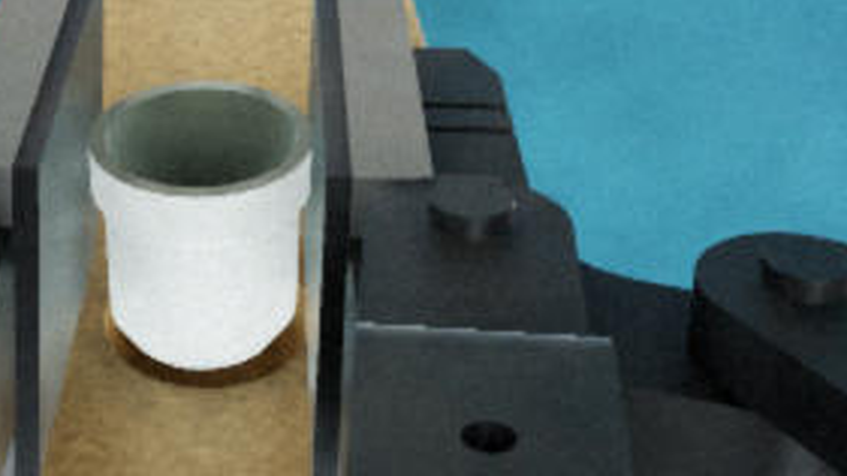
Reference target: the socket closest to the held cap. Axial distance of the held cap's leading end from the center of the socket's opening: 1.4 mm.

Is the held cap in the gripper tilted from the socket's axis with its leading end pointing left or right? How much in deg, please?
0°
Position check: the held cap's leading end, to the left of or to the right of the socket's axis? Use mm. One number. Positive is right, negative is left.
0
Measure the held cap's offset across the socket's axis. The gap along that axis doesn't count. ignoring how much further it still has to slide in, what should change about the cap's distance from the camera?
make it farther
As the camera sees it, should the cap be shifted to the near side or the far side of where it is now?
the far side
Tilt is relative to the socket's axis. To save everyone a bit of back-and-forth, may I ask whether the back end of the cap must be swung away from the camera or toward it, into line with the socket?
Toward
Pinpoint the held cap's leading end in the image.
(204, 321)
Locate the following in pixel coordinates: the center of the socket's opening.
(209, 315)
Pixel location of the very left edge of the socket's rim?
(101, 317)
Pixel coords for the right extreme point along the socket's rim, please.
(316, 313)
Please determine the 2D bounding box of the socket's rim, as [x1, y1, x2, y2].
[104, 249, 313, 388]
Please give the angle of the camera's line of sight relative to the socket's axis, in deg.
50°
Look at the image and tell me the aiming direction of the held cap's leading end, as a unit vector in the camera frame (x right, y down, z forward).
[-0.03, 0.90, 0.42]
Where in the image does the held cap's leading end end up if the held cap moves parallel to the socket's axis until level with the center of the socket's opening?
(204, 335)
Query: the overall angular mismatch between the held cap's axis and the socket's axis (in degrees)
4°
